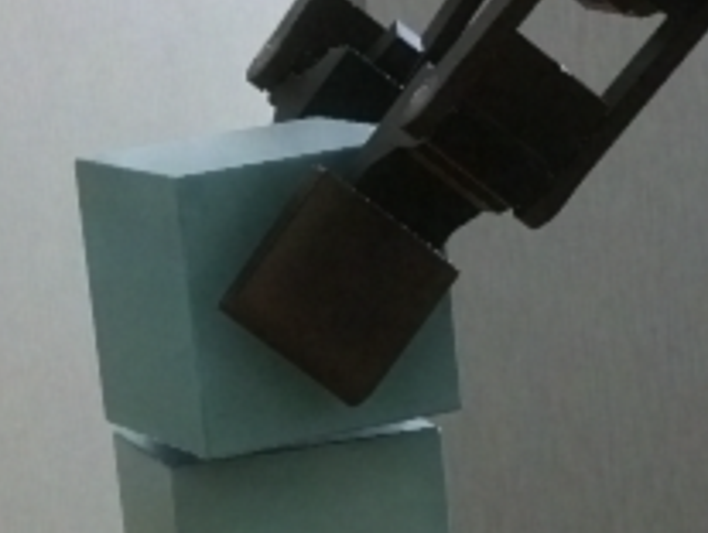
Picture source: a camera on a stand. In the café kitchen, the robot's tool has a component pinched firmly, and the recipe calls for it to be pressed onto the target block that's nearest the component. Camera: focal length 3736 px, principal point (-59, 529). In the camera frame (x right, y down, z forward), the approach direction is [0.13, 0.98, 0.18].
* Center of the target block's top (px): (271, 427)
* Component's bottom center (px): (280, 417)
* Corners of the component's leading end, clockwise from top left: (103, 423), (346, 376), (465, 410), (208, 461)
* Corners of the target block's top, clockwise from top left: (109, 430), (364, 390), (443, 424), (169, 467)
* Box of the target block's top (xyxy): [109, 390, 443, 467]
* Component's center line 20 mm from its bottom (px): (260, 237)
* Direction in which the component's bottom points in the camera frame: [0.13, 0.97, 0.21]
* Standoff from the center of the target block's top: 2 mm
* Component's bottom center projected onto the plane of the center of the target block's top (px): (282, 432)
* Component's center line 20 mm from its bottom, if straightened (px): (259, 236)

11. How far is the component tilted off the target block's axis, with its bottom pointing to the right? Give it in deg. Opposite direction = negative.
0

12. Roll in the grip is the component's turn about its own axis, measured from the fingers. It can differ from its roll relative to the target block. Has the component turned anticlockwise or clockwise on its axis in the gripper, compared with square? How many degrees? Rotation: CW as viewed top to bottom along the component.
10° anticlockwise

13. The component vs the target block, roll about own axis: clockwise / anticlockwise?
Anticlockwise

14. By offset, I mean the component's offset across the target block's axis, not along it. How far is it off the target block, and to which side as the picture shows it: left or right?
1 mm to the right

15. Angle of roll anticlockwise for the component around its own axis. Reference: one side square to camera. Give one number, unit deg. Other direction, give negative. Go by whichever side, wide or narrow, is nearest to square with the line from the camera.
23

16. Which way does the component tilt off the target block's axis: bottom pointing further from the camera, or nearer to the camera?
Further

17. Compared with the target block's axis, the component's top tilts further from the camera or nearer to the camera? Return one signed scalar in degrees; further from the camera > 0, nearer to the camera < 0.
-2

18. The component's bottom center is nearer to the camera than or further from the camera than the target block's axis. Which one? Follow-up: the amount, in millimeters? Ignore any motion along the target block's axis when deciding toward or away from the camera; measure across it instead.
Hard to tell from this view: somewhere between 12 mm nearer and 1 mm nearer. I'd look again from closer, or from another side.
